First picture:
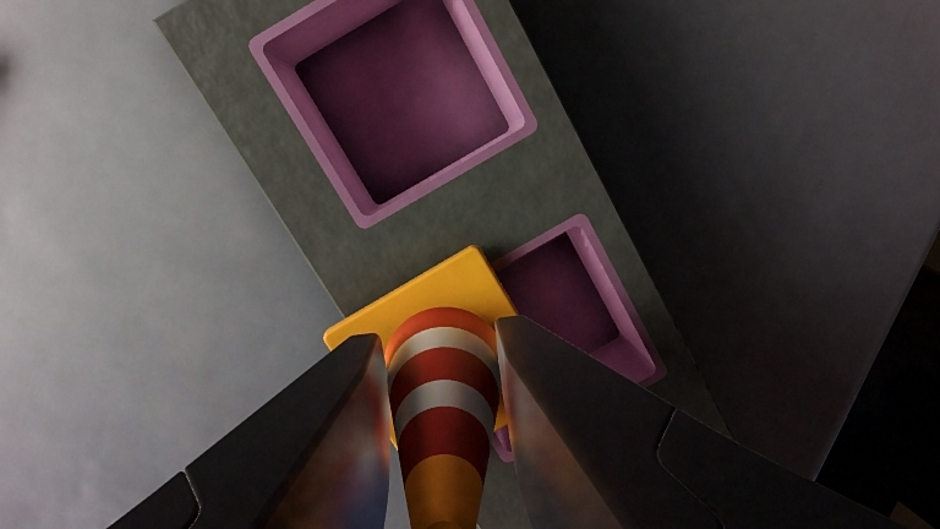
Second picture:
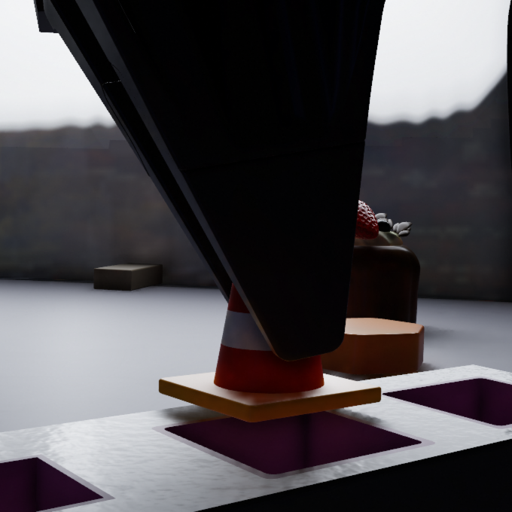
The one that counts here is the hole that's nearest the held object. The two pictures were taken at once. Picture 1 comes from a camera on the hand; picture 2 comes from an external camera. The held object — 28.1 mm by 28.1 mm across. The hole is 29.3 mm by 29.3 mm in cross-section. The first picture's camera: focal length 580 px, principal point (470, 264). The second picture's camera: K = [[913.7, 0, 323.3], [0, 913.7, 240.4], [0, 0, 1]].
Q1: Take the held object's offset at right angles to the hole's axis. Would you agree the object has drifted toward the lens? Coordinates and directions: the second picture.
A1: No

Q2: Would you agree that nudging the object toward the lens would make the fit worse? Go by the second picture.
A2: No

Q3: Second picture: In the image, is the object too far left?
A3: Yes

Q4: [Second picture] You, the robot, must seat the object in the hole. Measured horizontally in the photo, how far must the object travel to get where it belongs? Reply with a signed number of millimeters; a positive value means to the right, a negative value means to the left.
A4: +4 mm

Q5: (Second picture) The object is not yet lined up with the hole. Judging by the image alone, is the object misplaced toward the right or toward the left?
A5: Toward the left
